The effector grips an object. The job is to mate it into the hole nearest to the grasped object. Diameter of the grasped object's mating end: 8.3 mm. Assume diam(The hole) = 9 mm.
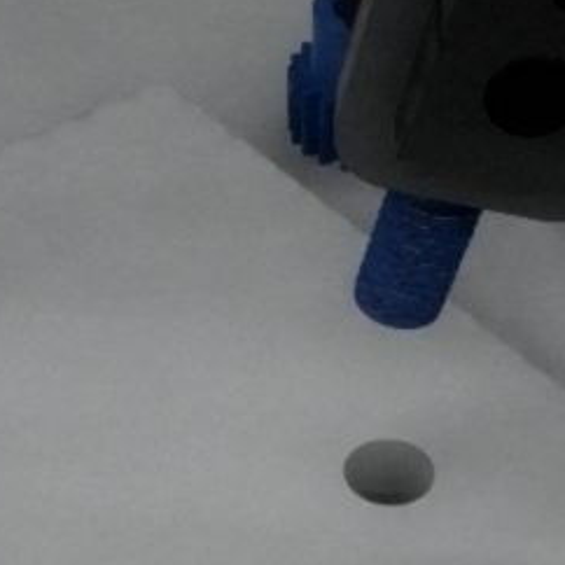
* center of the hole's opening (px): (389,470)
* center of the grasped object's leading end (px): (396,299)
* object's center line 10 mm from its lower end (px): (426,214)
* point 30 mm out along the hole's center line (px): (402,240)
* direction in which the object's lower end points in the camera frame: [-0.16, 0.71, 0.69]
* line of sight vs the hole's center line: 42.5°
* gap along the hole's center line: 23.1 mm
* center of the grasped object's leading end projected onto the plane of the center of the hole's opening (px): (387,470)
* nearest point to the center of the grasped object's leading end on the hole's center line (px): (399,299)
